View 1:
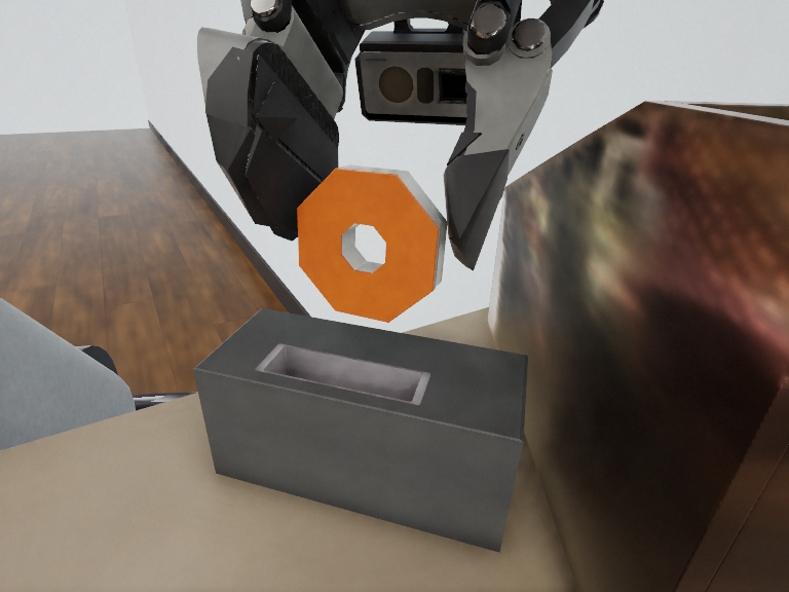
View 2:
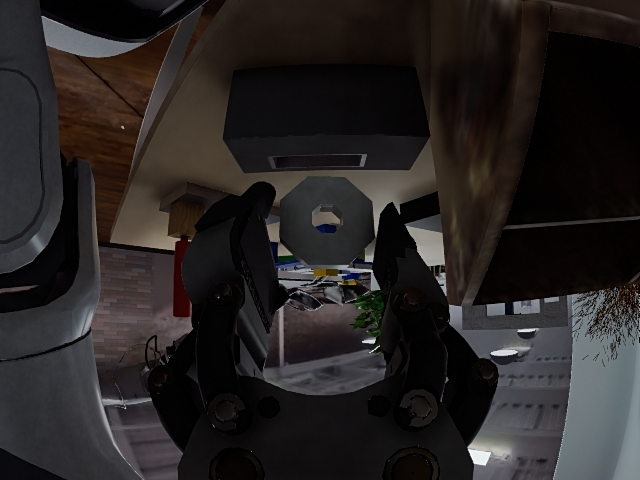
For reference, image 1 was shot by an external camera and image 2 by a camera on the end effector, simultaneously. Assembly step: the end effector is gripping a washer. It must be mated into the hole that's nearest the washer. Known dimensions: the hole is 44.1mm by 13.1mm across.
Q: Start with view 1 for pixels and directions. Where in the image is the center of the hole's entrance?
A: (343, 371)
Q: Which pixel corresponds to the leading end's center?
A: (367, 311)
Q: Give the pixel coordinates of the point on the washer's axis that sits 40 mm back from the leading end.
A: (372, 169)
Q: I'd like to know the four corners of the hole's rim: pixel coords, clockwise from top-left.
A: (284, 345), (422, 373), (411, 401), (262, 370)
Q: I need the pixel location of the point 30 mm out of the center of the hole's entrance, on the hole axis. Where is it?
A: (340, 277)
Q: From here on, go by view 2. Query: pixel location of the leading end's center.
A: (325, 180)
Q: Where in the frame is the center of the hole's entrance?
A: (317, 161)
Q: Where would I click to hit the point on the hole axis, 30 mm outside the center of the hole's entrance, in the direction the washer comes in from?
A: (318, 218)
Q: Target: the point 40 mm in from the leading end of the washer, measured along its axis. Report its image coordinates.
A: (327, 267)
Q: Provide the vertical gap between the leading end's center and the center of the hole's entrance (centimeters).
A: 1.52 cm
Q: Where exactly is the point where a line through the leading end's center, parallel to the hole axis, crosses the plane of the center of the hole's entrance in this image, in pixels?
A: (324, 151)
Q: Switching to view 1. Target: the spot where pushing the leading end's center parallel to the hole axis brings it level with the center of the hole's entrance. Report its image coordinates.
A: (367, 354)
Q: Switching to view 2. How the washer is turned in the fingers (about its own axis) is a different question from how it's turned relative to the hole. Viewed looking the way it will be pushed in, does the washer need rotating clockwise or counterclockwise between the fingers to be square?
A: counterclockwise
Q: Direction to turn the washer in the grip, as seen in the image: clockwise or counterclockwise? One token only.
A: counterclockwise
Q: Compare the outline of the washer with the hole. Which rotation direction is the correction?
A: Counterclockwise
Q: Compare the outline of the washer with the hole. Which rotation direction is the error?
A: Clockwise
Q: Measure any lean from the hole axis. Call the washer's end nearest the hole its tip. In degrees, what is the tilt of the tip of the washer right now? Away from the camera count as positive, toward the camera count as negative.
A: +5°
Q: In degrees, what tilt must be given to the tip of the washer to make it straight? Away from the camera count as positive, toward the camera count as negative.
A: -5°
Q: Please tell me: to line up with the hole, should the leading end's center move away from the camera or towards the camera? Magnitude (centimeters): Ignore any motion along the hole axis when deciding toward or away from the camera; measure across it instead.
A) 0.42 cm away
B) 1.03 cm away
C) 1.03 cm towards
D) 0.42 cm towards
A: B
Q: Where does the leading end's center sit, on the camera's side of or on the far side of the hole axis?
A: camera's side
